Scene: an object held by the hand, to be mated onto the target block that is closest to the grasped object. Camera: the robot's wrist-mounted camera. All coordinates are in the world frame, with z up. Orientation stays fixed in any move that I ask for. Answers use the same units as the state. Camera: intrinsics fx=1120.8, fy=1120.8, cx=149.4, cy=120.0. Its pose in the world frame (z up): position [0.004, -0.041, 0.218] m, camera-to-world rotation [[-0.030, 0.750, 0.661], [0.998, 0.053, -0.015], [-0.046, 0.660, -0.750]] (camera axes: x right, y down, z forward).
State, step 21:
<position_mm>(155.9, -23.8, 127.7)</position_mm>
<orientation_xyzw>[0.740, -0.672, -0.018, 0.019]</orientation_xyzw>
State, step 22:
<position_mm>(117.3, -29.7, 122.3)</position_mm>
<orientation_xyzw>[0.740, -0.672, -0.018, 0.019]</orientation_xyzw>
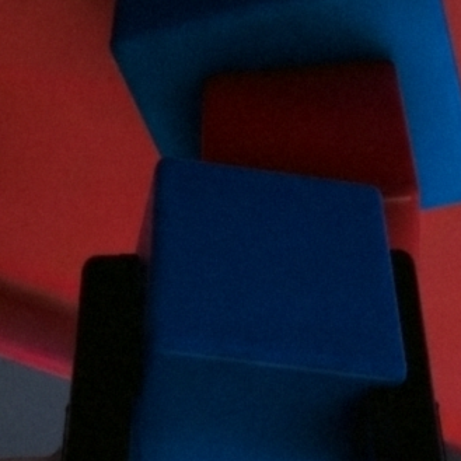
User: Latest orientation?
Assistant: [0.740, -0.672, -0.018, 0.019]
